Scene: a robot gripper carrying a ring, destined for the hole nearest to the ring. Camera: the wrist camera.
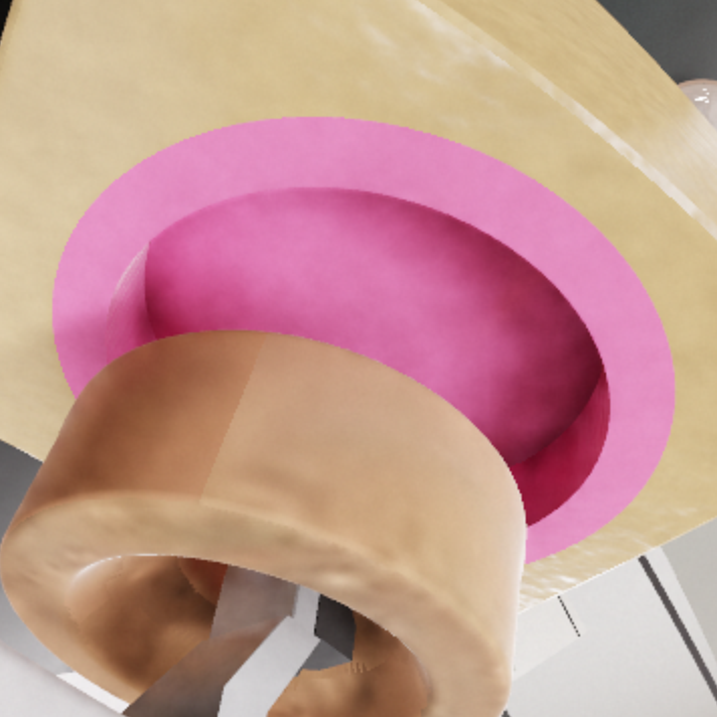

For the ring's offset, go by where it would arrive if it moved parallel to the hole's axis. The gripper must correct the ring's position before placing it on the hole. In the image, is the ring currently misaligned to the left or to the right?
To the left
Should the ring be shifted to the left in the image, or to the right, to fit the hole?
It should be shifted to the right.
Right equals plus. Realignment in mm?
4.9 mm
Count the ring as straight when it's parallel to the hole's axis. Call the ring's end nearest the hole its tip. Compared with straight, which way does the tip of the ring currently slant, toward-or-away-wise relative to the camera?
Away from the camera
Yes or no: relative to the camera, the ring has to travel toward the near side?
Yes
